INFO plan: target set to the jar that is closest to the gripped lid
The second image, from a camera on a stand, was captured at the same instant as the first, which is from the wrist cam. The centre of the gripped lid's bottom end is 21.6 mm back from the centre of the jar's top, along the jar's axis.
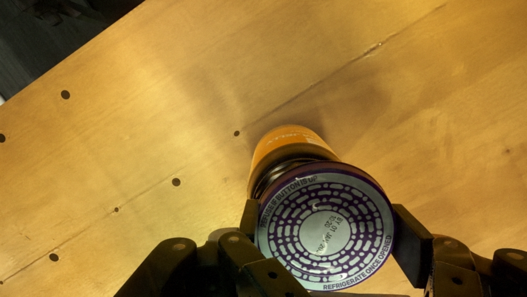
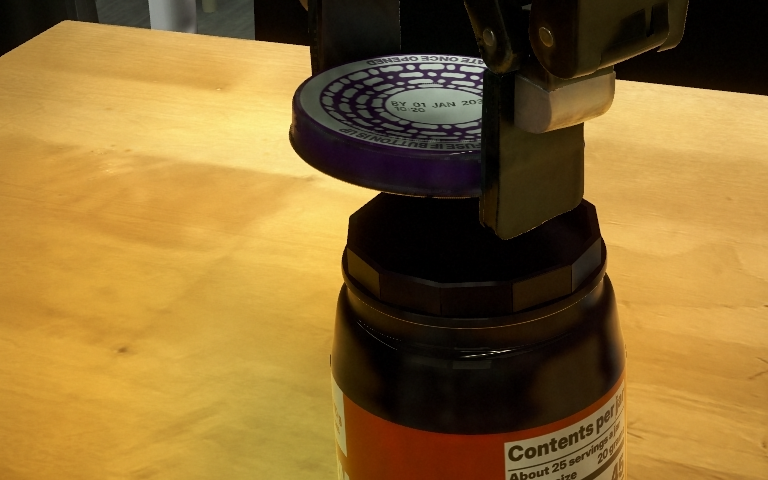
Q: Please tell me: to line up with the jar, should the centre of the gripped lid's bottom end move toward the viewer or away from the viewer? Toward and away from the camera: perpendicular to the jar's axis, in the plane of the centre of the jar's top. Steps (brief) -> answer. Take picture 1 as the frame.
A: Picture 1: leading end at (322, 224), jar at (305, 215)
Picture 2: leading end at (436, 139), jar at (472, 225)
Let g be the gap along the axis, d the offset away from picture 1's camera, and s the offset to the right in picture 1
s ≈ 6.6 mm
In picture 1 it looks 5.9 mm out along the axis: 0.43 g + 0.9 d - 0.04 s = 5.9
In picture 2 it looks 19.8 mm out along the axis: 0.89 g + 0.37 d + 0.27 s = 19.8
Solving: g = 21.7 mm, d = -3.5 mm
Answer: Away
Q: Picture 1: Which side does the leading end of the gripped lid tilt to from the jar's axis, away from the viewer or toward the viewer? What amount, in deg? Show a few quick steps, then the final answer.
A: Leading end at (322, 224)
10 mm back along its center line: (325, 235)
If it were straight, that would be at (325, 234)
The difference has a component of 1.7 px away from the viewer
At about 2.0 px/mm, that's 1.7 / 2.0 = 0.8 mm
Its rear end leans asin(0.8 / 10) = 5° that way, so its leading end points toward the viewer
Answer: Toward, 5 deg
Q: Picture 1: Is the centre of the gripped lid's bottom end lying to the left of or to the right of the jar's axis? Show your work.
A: Leading end at (322, 224), jar at (305, 215)
Gap along the axis ≈ 21.6 mm
Pushed straight on, it lands at (315, 206)
Its miss has a component of 11.8 px to the right
Scale that way ≈ 1.78 px/mm
Offset = 11.8 / 1.78 = 6.6 mm
Answer: Right
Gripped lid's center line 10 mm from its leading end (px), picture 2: (438, 98)
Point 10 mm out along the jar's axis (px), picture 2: (470, 186)
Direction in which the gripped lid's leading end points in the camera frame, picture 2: [-0.03, 0.90, 0.43]
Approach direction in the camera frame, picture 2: [0.06, 0.89, 0.46]
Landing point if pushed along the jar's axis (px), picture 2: (440, 224)
